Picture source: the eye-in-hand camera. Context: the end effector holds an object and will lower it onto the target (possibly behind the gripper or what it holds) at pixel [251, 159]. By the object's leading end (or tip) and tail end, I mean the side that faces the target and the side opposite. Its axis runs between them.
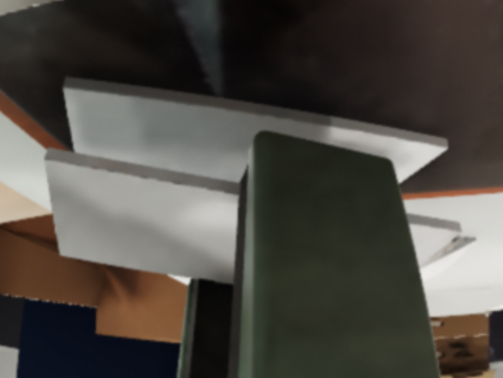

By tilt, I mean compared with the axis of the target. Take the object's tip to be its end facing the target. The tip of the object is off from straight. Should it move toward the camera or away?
toward

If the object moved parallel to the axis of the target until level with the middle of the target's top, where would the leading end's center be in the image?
(251, 157)

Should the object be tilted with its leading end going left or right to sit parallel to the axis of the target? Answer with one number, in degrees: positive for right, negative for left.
0

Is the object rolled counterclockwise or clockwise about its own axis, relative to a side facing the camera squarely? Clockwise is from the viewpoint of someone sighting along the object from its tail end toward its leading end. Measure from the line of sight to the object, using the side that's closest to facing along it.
Clockwise

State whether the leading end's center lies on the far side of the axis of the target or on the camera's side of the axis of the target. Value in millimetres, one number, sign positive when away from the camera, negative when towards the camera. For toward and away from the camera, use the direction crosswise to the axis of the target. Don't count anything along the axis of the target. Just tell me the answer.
-0.7

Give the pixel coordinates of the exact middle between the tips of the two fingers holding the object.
(269, 241)

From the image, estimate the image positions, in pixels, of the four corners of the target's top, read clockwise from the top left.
(60, 86), (450, 148), (369, 205), (76, 169)

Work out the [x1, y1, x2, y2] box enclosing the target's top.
[60, 86, 450, 205]

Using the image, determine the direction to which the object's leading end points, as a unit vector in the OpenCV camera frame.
[0.04, -0.80, 0.60]

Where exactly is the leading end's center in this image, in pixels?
(249, 239)
